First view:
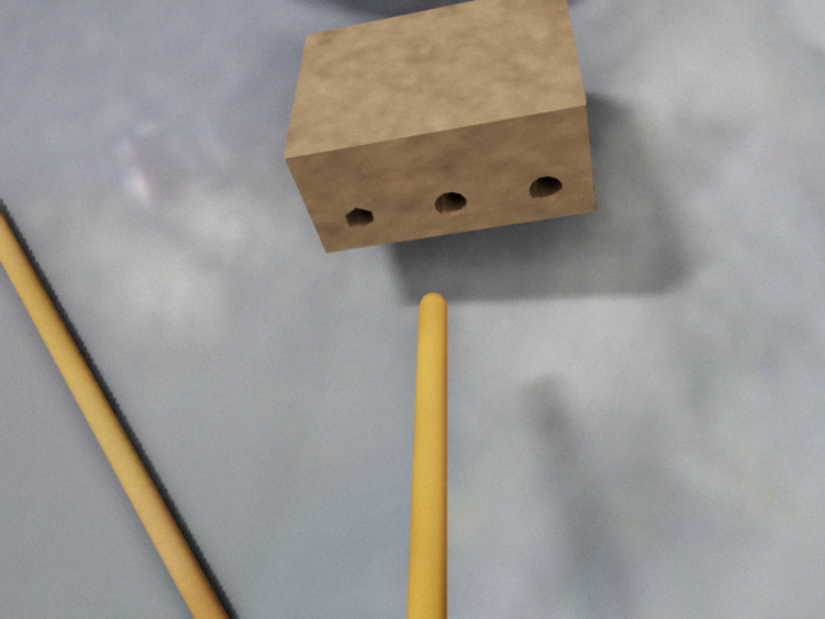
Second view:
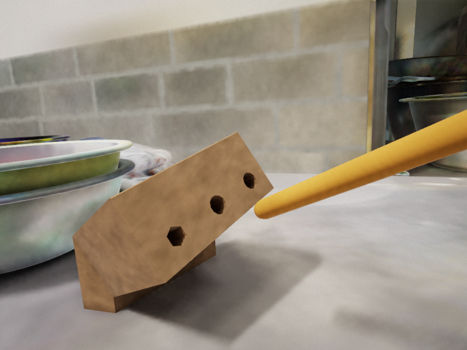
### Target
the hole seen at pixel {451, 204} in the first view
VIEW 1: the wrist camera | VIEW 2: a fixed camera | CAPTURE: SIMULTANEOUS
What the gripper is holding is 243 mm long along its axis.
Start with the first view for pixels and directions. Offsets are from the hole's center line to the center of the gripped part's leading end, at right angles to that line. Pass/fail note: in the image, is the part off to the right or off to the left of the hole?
Off to the left

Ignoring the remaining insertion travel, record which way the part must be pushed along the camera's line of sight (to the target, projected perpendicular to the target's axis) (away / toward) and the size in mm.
Toward, 8.6 mm

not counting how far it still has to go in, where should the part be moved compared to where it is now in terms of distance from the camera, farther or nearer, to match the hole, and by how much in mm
nearer, 8.6 mm

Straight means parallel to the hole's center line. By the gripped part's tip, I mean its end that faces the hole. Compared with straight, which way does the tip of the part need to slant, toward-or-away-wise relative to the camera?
Away from the camera

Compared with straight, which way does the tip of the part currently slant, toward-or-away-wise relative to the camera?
Toward the camera

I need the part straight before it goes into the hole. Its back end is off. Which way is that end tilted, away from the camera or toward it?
Away from the camera.
